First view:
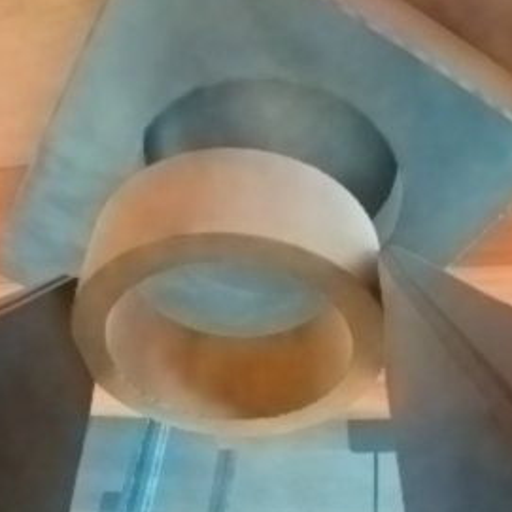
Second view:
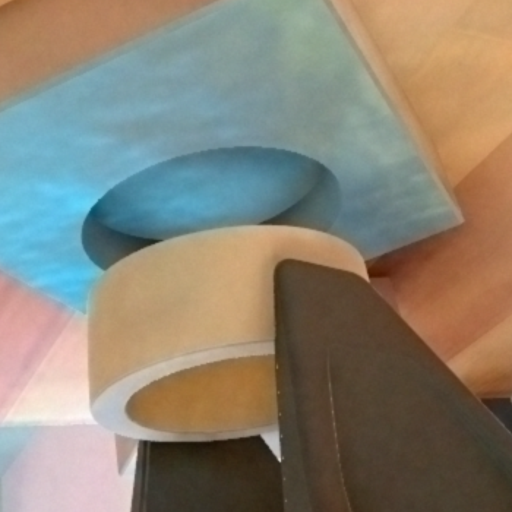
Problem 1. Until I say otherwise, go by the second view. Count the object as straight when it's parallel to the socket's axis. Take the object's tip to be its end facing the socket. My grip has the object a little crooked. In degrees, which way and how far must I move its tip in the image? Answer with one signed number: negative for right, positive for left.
3.3°

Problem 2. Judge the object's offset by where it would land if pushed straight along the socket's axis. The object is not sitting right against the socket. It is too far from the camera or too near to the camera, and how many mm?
Too near to the camera, by 3 mm.

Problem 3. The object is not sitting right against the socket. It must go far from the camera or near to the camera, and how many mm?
Far from the camera, by 3 mm.

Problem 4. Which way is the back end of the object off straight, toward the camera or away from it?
Away from the camera, by 1.9°.

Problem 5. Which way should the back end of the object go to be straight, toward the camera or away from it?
Toward the camera, by 1.9°.

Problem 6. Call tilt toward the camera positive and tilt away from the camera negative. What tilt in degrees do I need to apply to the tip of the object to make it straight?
-1.9°
